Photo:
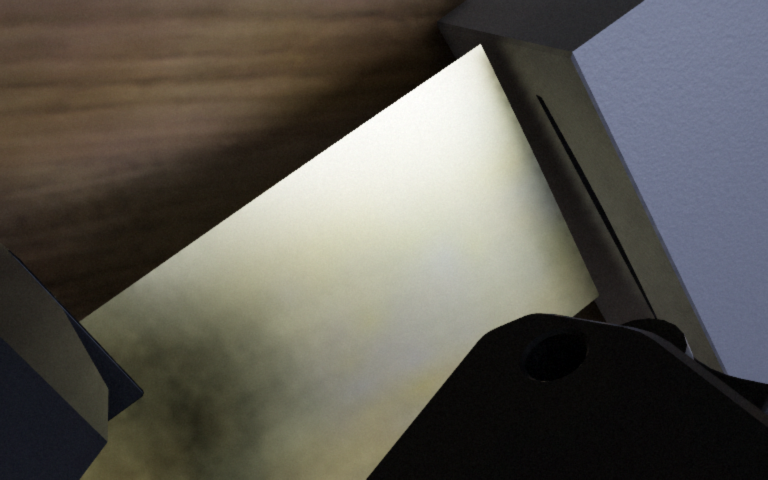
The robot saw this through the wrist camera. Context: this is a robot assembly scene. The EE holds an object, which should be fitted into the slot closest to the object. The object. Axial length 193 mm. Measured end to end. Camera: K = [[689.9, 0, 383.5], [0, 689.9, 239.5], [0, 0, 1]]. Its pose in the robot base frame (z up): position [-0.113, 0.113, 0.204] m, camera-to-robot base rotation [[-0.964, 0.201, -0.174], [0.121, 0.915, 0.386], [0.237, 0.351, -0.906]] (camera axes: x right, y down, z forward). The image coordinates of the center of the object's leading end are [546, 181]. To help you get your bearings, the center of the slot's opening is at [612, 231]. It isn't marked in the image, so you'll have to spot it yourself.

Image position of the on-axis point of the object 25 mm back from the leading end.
[471, 237]
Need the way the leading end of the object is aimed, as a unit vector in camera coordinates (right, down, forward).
[0.80, -0.59, 0.15]
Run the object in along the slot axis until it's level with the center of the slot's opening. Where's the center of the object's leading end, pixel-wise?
[565, 168]
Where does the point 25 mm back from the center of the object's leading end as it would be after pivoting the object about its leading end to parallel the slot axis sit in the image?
[468, 237]
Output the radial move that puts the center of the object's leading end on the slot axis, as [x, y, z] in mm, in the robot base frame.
[-7.7, 15.8, 10.0]
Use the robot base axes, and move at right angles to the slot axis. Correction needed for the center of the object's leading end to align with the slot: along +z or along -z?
+z
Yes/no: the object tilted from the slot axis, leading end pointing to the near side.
no
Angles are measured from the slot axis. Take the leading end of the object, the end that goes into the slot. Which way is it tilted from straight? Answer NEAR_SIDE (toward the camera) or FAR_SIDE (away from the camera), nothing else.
FAR_SIDE
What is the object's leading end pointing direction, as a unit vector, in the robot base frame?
[-0.91, -0.38, -0.15]
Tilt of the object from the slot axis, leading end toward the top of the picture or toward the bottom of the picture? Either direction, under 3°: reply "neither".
neither
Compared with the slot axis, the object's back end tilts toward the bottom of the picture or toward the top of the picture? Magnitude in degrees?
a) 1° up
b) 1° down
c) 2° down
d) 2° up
c
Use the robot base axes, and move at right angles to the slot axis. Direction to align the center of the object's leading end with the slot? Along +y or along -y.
+y
